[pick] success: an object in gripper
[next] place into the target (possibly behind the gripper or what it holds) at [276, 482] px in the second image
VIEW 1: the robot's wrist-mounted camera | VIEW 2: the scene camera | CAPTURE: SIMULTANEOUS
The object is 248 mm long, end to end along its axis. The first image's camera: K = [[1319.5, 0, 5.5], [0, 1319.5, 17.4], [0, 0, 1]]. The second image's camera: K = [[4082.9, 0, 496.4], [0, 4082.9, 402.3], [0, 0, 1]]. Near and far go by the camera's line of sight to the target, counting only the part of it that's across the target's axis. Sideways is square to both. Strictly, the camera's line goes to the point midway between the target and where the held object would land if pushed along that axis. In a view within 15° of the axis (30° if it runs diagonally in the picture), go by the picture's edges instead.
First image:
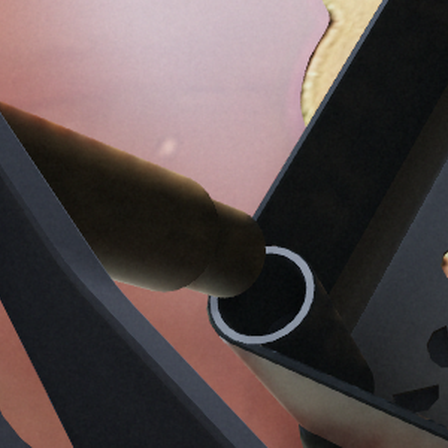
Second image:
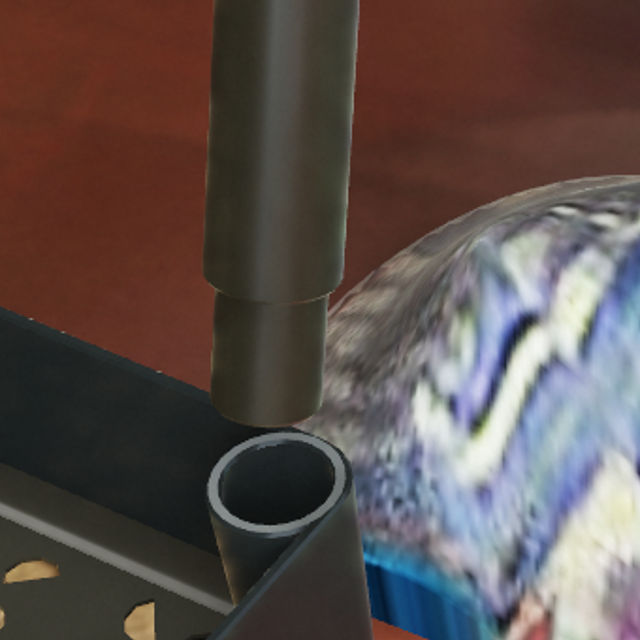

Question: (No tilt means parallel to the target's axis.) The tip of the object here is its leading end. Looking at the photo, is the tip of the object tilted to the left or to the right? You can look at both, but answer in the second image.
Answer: To the left.

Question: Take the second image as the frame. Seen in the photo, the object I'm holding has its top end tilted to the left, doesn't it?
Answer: No

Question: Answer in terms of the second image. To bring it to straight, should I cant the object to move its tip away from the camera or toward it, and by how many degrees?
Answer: Tip away from the camera, 17°

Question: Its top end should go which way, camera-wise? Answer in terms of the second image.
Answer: Toward the camera.

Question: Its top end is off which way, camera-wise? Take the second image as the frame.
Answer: Away from the camera.
